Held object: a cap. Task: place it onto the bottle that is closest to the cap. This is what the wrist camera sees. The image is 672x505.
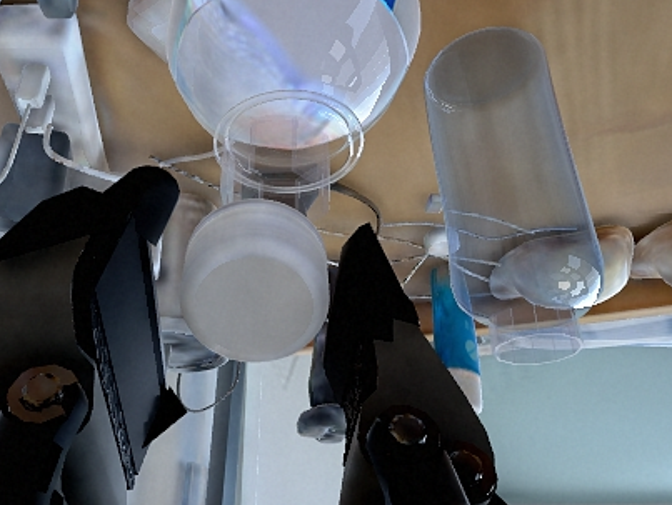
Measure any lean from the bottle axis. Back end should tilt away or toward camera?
away

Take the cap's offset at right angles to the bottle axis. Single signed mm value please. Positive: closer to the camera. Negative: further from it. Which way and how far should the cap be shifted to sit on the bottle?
5.6

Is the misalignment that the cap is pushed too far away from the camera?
Yes

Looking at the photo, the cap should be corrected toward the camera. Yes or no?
Yes

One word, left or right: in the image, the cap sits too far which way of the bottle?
left
